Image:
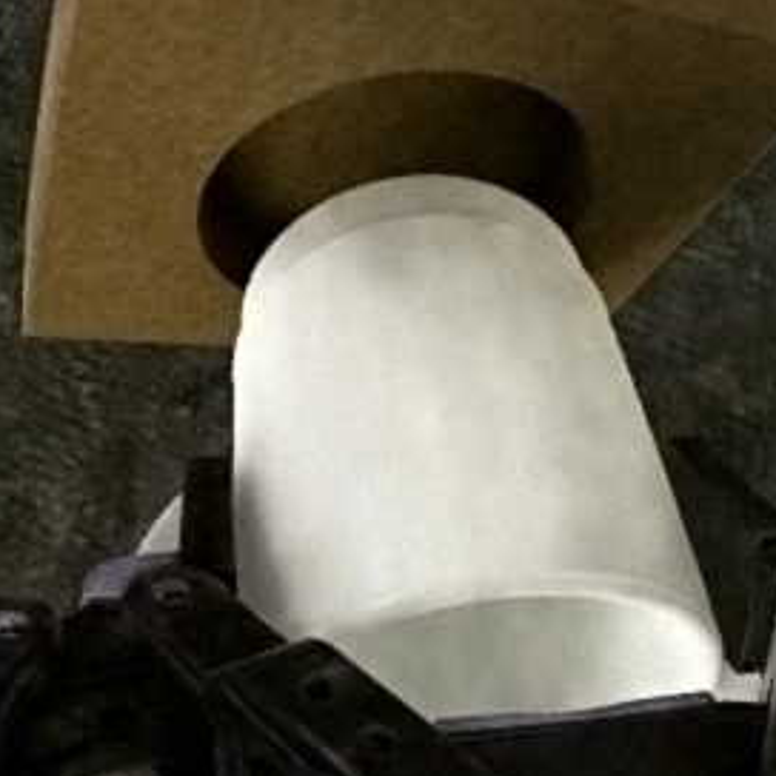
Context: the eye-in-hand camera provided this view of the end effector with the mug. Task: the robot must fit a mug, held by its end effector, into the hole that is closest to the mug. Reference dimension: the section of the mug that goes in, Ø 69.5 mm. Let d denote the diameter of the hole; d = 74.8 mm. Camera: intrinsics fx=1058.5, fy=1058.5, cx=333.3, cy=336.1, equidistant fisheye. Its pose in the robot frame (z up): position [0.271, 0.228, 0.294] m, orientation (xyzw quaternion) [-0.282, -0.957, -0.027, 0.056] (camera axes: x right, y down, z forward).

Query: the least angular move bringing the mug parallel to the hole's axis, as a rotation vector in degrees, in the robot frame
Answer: [-17, 7, 4]
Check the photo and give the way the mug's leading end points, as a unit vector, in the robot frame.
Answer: [-0.38, -0.54, -0.75]
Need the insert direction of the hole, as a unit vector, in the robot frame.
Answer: [-0.41, -0.75, -0.52]
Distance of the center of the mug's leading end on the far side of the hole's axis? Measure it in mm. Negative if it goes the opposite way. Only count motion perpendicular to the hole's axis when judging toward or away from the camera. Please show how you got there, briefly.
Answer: Leading end at (414, 314), hole at (400, 211)
Gap along the axis ≈ 12.1 mm
Pushed straight in, it lands at (404, 262)
Its miss has a component of 50.6 px away from the camera
Scale that way ≈ 2.92 px/mm
Offset = 50.6 / 2.92 = 17.3 mm
So: 17.3
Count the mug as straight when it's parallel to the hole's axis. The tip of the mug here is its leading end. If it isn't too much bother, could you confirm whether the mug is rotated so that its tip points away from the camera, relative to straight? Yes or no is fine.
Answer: Yes
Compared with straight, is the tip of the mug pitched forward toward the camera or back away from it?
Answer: The tip is pitched back away from the camera.
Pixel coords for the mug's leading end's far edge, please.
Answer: (435, 427)
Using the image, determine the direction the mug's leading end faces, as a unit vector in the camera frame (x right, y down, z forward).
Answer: [-0.06, -0.67, 0.74]
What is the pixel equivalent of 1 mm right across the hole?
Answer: 5.4
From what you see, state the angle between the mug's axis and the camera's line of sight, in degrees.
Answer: 42
